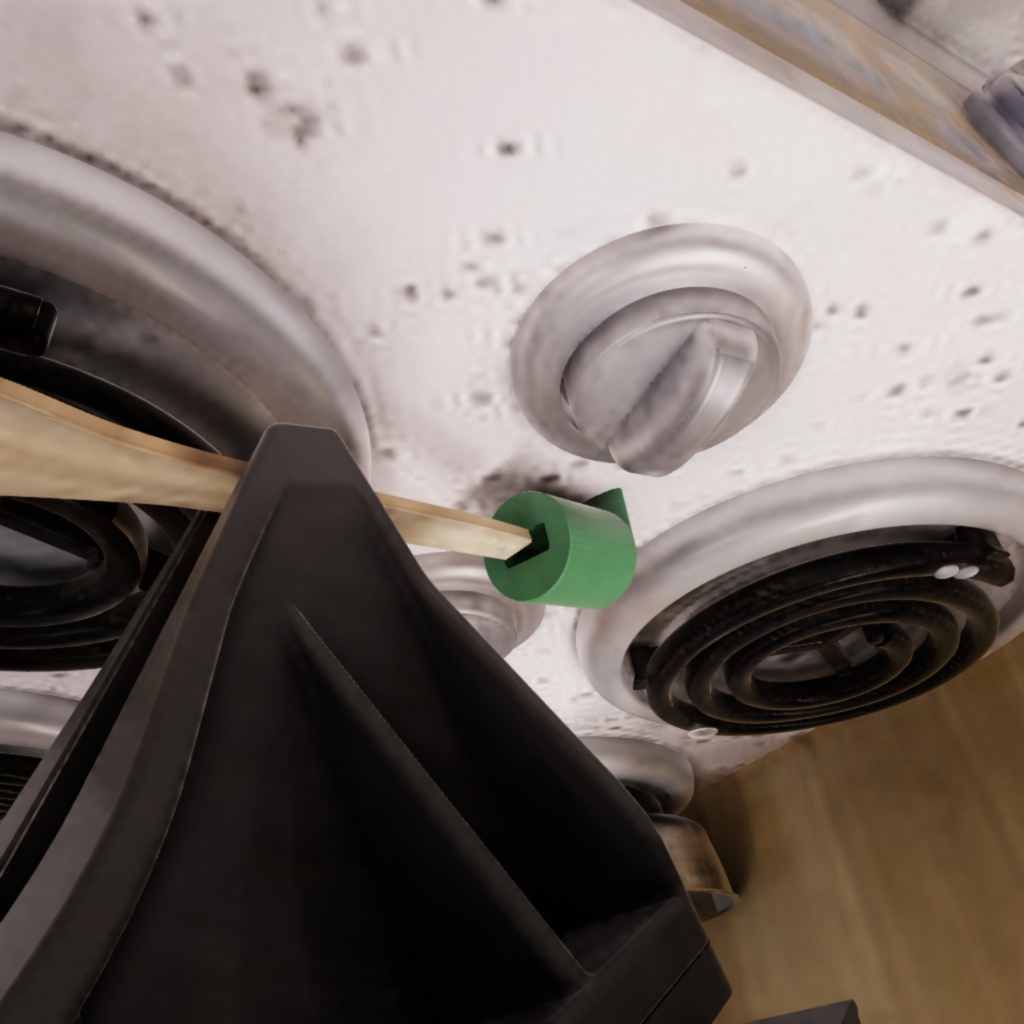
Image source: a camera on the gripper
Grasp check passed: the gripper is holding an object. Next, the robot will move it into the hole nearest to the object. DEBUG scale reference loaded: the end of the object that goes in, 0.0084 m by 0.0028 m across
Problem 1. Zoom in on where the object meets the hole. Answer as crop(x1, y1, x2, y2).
crop(400, 470, 550, 620)
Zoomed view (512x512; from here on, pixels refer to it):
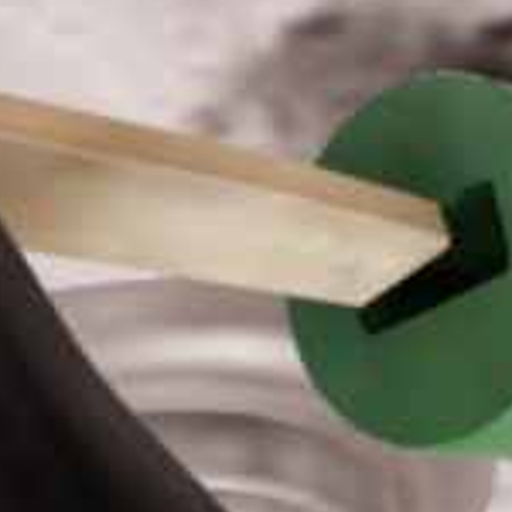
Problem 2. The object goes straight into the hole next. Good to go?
Not yet. Turn the object 8 degrees clockwise, as seen from its tail end. Then slide it straight in.
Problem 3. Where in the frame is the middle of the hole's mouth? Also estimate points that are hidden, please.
[426, 259]
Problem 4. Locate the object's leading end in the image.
[396, 256]
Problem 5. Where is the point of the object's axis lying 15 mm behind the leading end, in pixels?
[217, 220]
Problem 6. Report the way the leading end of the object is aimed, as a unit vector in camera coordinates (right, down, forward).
[0.62, 0.16, 0.77]
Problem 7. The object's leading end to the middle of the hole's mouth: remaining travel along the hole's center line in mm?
2.9 mm
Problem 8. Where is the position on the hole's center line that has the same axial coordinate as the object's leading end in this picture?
[394, 252]
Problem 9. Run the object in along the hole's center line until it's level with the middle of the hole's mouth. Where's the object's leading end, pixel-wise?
[428, 262]
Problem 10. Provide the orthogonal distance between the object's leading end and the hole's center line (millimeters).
0.3
